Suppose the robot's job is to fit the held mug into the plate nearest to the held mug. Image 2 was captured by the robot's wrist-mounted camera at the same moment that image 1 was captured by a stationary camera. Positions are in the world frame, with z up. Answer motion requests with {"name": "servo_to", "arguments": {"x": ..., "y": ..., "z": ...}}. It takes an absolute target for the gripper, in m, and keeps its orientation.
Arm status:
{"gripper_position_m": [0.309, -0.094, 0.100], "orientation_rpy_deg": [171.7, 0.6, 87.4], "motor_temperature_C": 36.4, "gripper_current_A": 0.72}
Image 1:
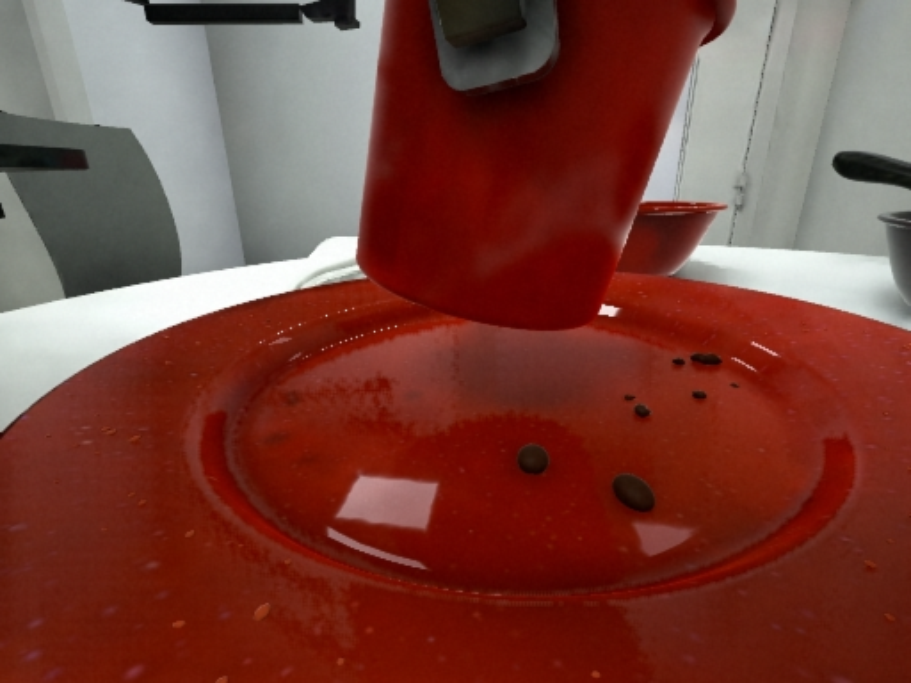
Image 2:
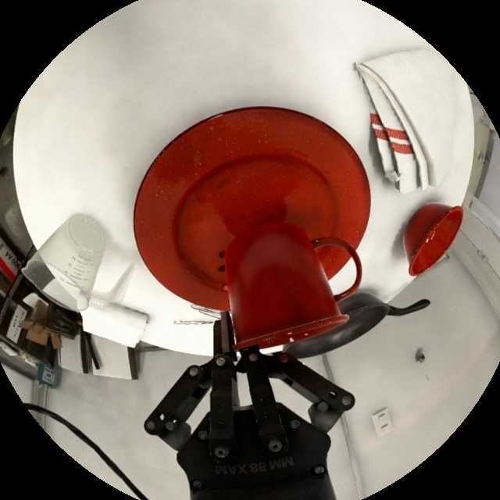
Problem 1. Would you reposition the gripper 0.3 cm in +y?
{"name": "servo_to", "arguments": {"x": 0.309, "y": -0.091, "z": 0.100}}
